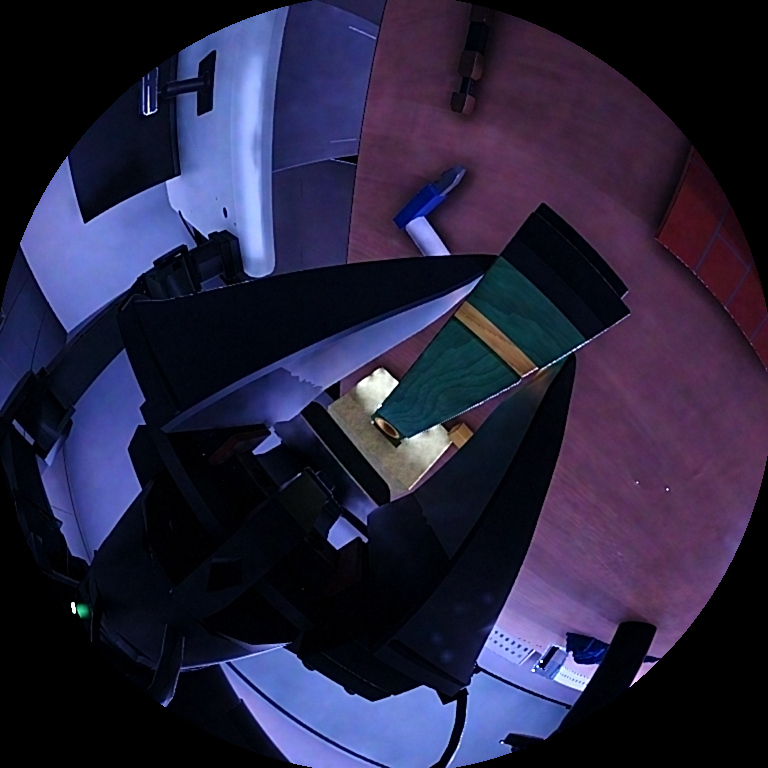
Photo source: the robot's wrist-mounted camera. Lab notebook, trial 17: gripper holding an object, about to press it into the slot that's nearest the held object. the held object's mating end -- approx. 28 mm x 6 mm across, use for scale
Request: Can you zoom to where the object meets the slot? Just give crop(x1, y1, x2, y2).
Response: crop(310, 360, 470, 520)
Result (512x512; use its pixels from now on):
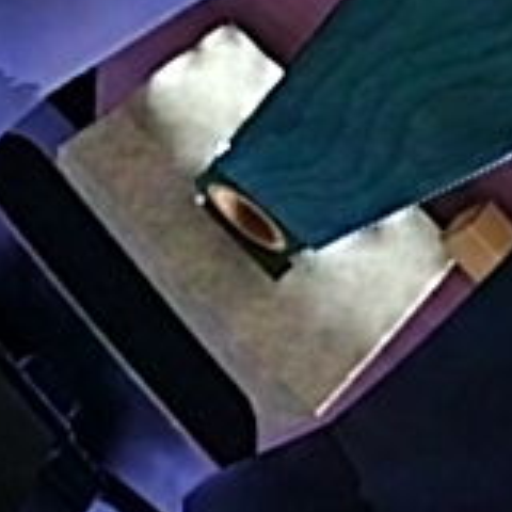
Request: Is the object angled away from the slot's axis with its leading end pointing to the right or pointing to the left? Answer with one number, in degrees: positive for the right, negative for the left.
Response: 0.9
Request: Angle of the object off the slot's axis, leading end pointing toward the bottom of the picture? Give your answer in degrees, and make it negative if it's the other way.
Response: -10.0
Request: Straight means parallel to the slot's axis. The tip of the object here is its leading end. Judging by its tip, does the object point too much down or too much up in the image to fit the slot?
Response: up
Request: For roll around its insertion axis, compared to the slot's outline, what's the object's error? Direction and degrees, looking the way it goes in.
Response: Counterclockwise 7.7°
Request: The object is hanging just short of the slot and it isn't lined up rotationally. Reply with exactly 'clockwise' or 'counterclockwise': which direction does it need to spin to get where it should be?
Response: clockwise
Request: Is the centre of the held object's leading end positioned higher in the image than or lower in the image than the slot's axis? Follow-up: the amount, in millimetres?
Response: Higher, 0.5 mm
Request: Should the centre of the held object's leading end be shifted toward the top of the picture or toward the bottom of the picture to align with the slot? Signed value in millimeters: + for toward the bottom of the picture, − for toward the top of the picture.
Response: 0.5
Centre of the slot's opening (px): (244, 232)
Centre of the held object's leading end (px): (240, 219)
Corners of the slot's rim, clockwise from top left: (194, 199), (214, 183), (294, 265), (276, 282)
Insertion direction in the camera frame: [-0.25, 0.49, 0.84]
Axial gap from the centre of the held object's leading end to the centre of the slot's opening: 7.2 mm
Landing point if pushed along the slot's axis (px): (232, 229)
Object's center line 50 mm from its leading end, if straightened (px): (305, 127)
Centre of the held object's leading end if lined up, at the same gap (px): (252, 222)
